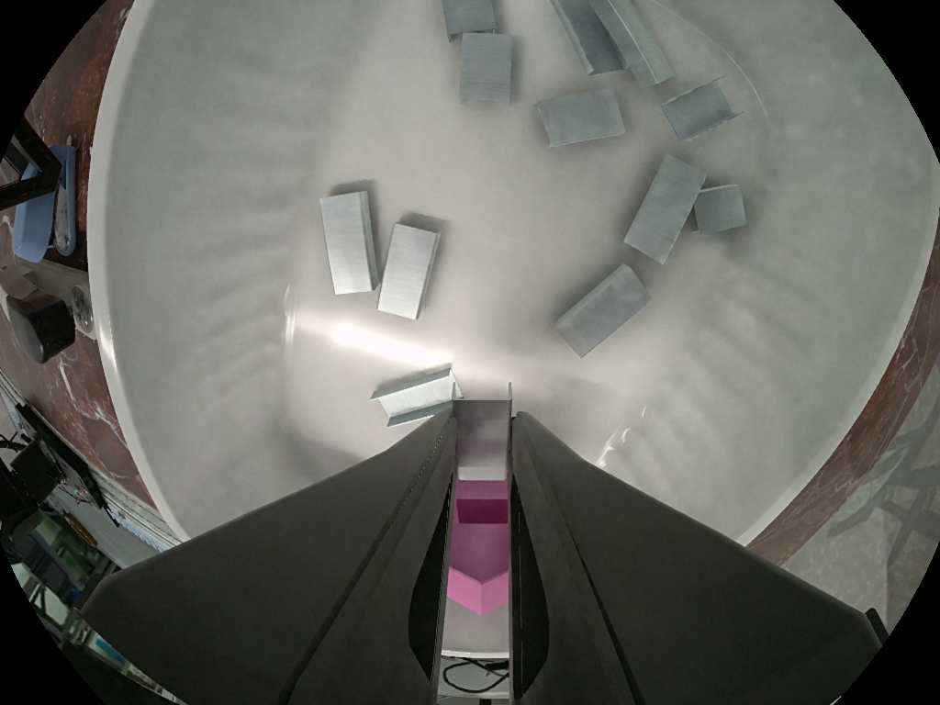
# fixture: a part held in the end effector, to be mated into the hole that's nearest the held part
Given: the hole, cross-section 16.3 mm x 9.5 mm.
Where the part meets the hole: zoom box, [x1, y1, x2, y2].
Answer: [360, 320, 620, 580]
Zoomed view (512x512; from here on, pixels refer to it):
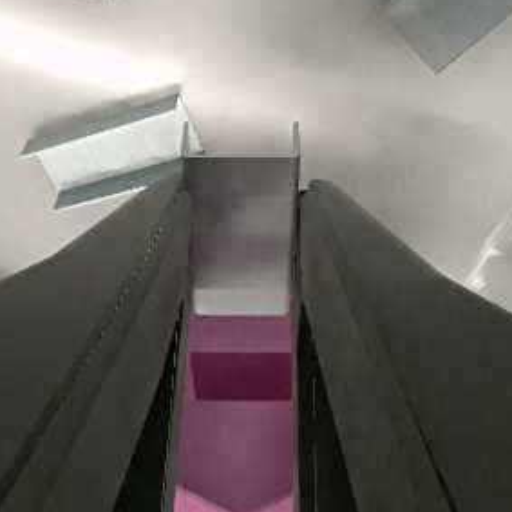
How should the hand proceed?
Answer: Tilt the part's tail end 7 degrees further from the camera, pivoting on its leading end. Move the part 2 mm nearer to the camera. Then guide it straight in.
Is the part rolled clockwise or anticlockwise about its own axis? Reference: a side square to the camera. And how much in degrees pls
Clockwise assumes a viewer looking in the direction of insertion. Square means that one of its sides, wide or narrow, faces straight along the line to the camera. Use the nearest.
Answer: 1 degree clockwise
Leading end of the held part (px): (241, 297)
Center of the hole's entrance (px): (242, 376)
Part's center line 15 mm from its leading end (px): (241, 224)
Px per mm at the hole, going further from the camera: 5.1
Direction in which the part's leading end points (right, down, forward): [0.03, 0.83, 0.55]
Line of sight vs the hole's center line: 37 degrees
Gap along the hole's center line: 15 mm
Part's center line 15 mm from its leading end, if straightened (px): (241, 215)
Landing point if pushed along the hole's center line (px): (242, 364)
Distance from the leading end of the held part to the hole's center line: 2 mm
